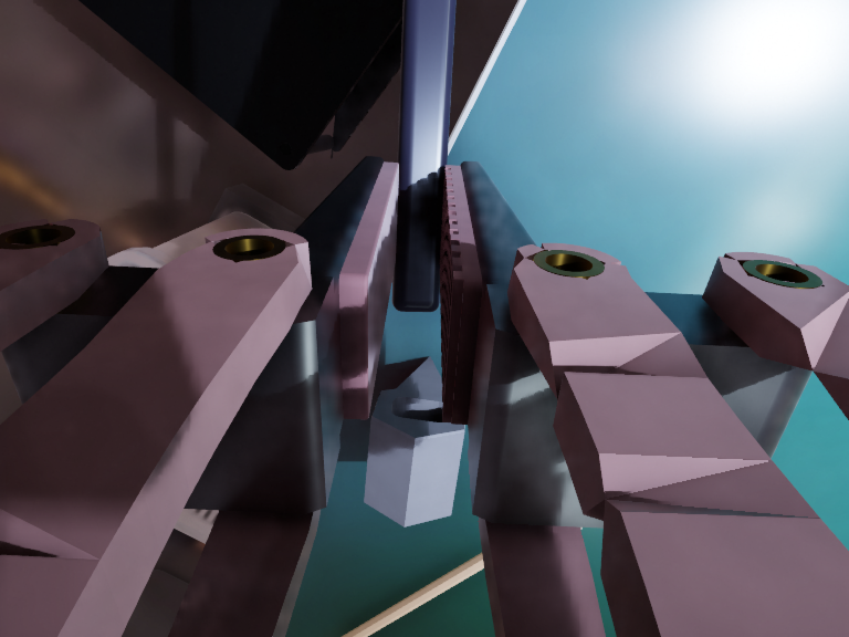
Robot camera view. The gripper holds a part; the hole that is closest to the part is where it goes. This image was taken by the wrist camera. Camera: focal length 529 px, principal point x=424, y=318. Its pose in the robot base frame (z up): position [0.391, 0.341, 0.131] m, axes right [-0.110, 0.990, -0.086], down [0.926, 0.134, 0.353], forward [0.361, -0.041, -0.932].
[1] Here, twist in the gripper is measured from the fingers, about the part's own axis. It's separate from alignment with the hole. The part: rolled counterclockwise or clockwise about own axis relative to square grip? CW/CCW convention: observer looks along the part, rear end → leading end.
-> Counterclockwise
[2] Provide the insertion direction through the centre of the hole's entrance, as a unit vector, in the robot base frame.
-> [1.00, 0.00, 0.00]
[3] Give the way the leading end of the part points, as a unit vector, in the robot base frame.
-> [0.98, 0.07, 0.17]
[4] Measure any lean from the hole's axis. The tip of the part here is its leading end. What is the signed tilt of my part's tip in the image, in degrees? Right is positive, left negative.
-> 4°
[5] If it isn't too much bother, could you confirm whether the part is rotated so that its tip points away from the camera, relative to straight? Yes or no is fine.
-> No
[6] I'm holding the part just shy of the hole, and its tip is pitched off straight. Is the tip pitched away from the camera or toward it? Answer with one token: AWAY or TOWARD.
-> TOWARD
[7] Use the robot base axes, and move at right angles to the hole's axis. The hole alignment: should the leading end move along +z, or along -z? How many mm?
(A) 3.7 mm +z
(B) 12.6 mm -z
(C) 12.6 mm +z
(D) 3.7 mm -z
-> A
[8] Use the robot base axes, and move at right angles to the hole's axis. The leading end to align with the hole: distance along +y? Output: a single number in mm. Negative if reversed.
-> 3.8
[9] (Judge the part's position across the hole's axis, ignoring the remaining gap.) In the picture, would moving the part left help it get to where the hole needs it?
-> No
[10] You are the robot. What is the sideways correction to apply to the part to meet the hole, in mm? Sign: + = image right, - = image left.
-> +3.7 mm
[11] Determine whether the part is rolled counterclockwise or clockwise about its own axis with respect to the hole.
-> Counterclockwise
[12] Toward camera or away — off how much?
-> 3.9 mm away from the camera.
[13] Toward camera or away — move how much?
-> 3.9 mm toward the camera.
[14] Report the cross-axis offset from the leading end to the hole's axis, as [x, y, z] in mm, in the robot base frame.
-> [0.0, 3.8, 3.7]
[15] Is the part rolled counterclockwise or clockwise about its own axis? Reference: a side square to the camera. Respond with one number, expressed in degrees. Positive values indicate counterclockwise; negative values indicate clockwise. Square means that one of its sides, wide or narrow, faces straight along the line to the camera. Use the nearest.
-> 10
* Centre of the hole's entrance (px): x=420, y=409
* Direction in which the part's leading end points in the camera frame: [-0.05, 0.98, 0.20]
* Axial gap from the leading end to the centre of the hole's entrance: 21.6 mm
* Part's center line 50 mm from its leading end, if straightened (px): x=443, y=53
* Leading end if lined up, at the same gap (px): x=431, y=319
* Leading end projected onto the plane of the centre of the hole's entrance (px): x=405, y=398
